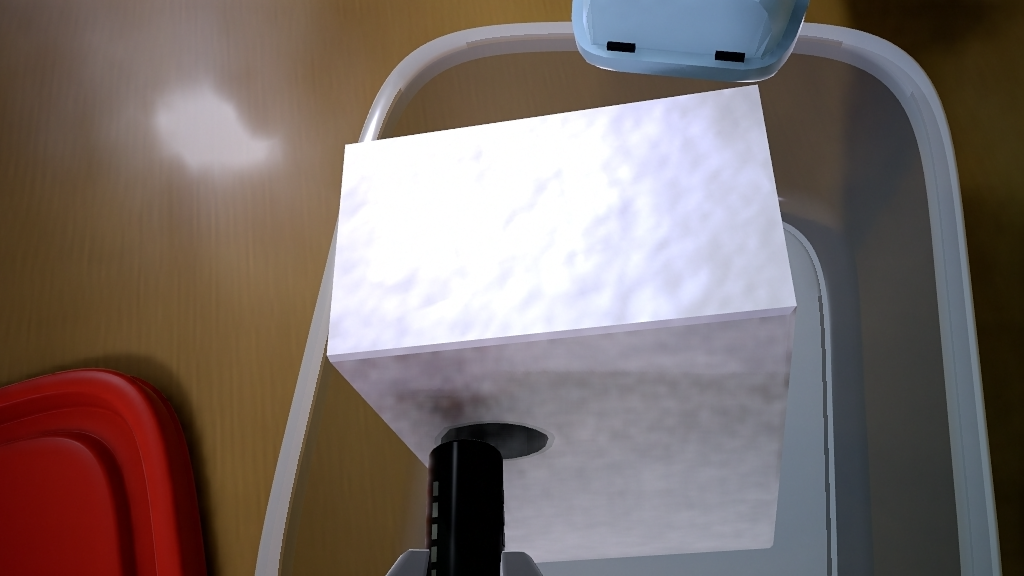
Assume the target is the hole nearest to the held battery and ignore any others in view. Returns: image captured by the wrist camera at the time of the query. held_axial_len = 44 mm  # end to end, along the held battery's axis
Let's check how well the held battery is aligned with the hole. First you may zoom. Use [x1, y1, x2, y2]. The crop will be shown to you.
[290, 256, 610, 576]
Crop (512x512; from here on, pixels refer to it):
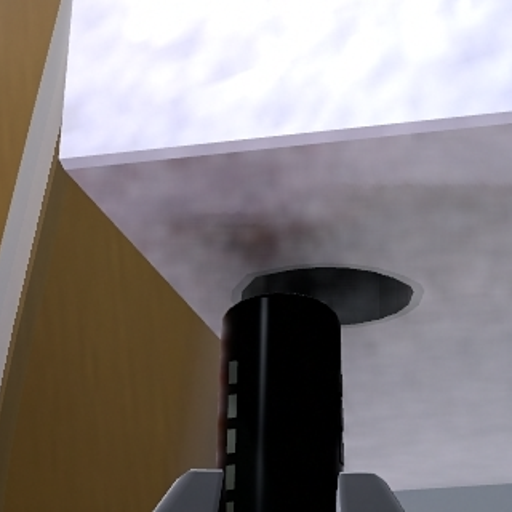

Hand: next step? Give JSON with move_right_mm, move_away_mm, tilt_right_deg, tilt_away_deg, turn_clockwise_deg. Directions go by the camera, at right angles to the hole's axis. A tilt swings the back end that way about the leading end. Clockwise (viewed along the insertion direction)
{"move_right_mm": 3.8, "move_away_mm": 1.6, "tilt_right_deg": 0, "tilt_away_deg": 10, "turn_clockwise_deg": 0}
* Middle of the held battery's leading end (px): (280, 307)
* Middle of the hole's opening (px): (324, 298)
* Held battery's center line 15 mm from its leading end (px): (279, 471)
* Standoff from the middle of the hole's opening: 1.4 mm
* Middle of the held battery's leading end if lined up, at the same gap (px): (325, 313)
